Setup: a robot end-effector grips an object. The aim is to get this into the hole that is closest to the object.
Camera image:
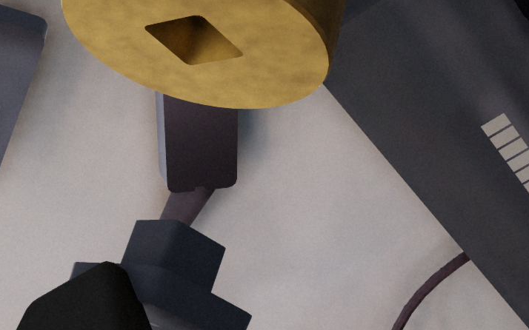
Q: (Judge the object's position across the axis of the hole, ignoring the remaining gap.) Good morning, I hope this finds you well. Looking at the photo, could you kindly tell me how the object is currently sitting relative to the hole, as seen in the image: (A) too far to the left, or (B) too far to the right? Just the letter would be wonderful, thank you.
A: B

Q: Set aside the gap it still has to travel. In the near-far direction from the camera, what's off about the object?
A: It's too far from the camera.

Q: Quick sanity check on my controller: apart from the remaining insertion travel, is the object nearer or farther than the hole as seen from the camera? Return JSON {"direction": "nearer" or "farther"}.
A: {"direction": "farther"}

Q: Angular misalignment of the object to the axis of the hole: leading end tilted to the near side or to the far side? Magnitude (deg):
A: 4° to the near side

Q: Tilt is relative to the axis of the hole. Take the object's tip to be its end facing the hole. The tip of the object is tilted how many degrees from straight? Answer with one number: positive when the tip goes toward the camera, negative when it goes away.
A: +4°

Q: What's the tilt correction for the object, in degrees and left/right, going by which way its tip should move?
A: 4° left

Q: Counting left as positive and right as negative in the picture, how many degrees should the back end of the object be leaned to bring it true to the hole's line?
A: -4°

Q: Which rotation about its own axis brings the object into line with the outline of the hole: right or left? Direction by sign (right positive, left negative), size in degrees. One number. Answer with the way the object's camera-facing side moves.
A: 8

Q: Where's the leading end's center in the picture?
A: (180, 234)

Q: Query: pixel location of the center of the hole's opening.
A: (193, 41)

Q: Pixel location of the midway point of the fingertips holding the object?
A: (129, 312)

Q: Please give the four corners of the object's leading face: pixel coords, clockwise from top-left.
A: (133, 220), (177, 219), (228, 249), (183, 248)

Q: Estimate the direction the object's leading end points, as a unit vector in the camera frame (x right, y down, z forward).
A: [0.32, -0.91, 0.27]

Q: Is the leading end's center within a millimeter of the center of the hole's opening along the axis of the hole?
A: No

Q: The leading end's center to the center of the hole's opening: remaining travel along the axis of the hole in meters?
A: 0.024 m

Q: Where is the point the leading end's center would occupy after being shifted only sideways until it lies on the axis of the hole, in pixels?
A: (143, 215)

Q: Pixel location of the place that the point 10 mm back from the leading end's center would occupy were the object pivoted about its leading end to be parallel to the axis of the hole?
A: (159, 312)
